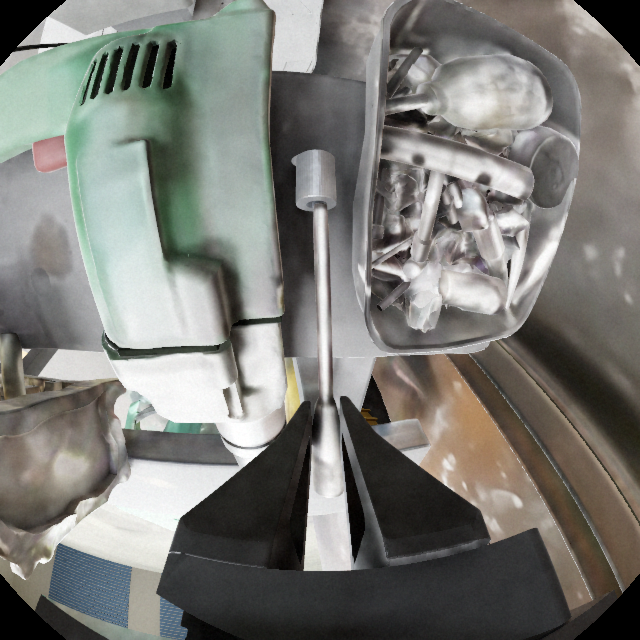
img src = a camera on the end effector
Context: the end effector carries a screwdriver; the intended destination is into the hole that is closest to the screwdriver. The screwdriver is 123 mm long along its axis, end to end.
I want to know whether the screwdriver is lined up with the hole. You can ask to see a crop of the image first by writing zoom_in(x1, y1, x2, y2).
zoom_in(250, 180, 350, 280)
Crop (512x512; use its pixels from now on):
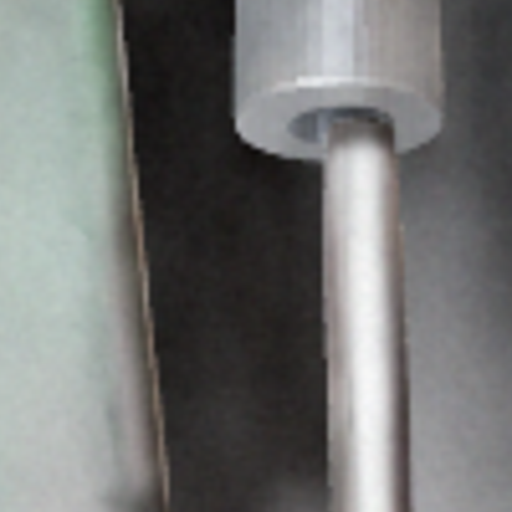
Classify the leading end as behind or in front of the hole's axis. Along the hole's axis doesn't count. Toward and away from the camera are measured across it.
in front
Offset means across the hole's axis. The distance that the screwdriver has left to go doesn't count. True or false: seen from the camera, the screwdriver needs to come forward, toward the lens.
False
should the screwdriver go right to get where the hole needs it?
no
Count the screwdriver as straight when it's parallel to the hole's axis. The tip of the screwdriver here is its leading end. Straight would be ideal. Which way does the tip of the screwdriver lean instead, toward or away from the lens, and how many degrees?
Toward the lens, 8°
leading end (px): (360, 122)
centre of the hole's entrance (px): (339, 124)
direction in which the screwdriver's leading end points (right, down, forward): [-0.03, -0.99, -0.15]
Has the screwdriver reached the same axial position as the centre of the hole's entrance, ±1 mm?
yes
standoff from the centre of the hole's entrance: 1 mm
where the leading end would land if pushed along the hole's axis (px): (359, 114)
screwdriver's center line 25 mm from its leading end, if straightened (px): (368, 459)
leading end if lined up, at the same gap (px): (339, 132)
